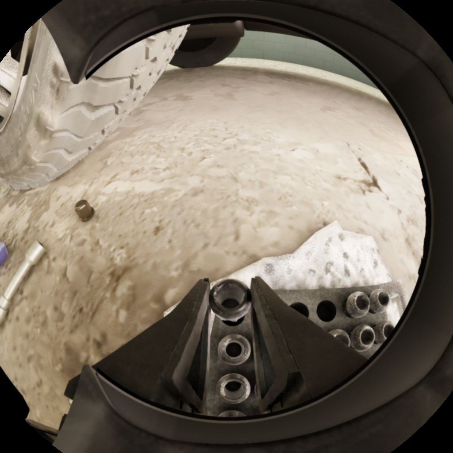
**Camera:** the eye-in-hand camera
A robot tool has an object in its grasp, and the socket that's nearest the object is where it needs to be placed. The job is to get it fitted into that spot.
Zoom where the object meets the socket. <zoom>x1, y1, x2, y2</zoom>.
<zoom>180, 270, 280, 370</zoom>
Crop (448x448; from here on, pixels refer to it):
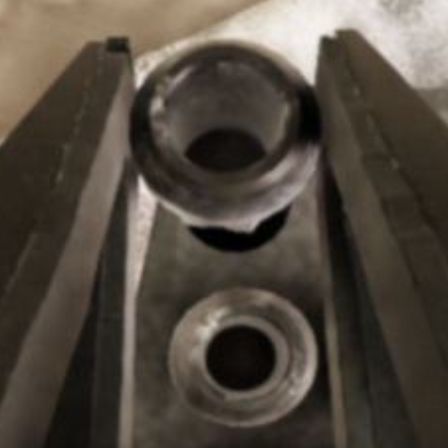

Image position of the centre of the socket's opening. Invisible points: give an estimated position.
(235, 199)

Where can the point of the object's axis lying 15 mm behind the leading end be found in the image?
(225, 147)

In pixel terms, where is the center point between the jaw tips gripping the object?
(224, 77)

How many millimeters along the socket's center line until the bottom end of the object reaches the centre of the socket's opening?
Unclear when looking along the axis: roughly 23 to 38 mm. A look from the side would settle it.

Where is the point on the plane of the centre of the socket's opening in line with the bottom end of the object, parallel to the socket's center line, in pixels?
(223, 212)

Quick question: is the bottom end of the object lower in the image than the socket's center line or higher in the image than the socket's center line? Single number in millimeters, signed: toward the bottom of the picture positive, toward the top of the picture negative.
2

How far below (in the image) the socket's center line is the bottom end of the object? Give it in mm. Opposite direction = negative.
2

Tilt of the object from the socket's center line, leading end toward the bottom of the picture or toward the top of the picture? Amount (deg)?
1° down

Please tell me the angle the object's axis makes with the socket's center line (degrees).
1
